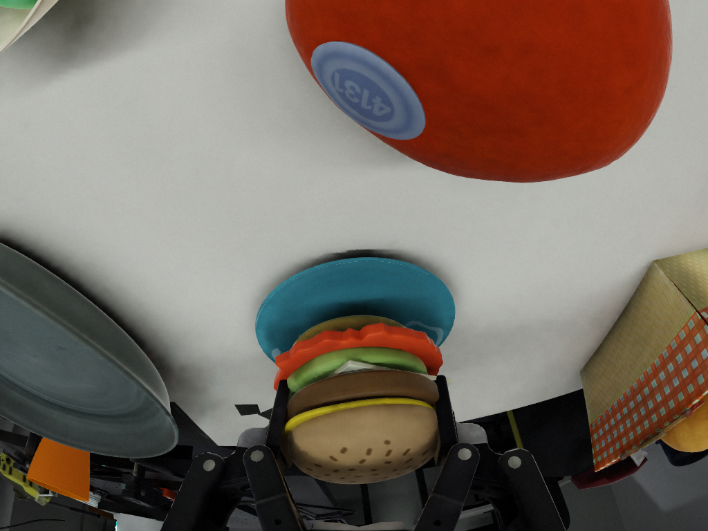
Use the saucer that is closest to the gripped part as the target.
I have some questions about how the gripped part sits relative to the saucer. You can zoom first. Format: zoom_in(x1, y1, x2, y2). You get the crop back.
zoom_in(190, 221, 500, 531)
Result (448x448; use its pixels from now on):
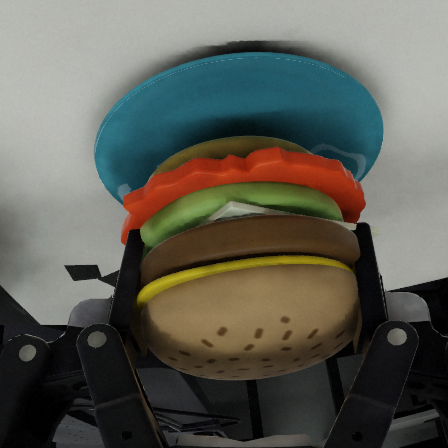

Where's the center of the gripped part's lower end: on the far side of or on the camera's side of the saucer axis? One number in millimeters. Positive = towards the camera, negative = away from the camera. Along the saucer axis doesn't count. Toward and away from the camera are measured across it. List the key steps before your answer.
Leading end at [235, 184], saucer at [244, 163]
Gap along the axis ≈ 3.2 mm
Pushed straight in, it lands at [234, 177]
Its miss has a component of 12.8 px away from the camera
Scale that way ≈ 1.65 px/mm
Offset = 12.8 / 1.65 = 7.8 mm
So: -7.8

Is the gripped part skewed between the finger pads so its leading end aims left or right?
Left

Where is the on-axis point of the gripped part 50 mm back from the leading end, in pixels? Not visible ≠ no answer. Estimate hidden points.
[252, 322]
